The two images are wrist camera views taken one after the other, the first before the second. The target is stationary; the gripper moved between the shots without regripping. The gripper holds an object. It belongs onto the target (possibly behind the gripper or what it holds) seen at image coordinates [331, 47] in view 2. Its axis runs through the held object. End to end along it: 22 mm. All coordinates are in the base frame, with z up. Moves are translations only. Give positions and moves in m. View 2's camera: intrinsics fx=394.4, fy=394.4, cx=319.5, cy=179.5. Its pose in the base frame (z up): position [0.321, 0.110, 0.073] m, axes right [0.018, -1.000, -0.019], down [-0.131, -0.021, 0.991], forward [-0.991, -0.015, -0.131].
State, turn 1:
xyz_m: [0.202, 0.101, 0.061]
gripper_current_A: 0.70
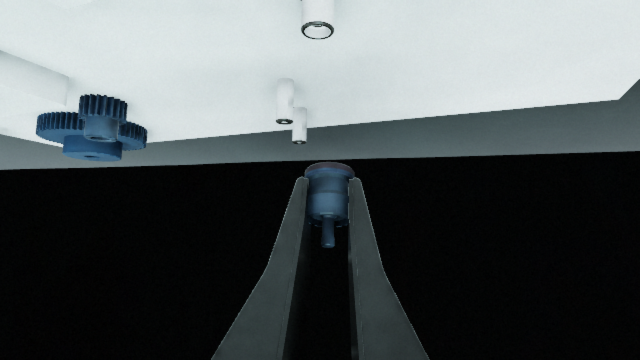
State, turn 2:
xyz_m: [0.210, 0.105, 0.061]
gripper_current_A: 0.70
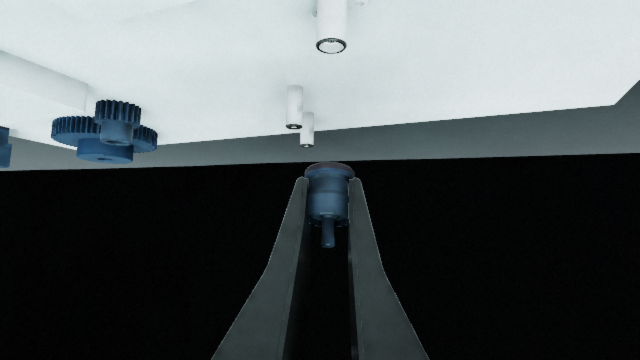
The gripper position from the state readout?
[0.210, 0.105, 0.061]
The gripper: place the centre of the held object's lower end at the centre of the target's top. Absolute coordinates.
[0.220, 0.105, 0.028]
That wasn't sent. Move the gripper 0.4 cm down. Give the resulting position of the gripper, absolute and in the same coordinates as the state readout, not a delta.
[0.210, 0.105, 0.057]
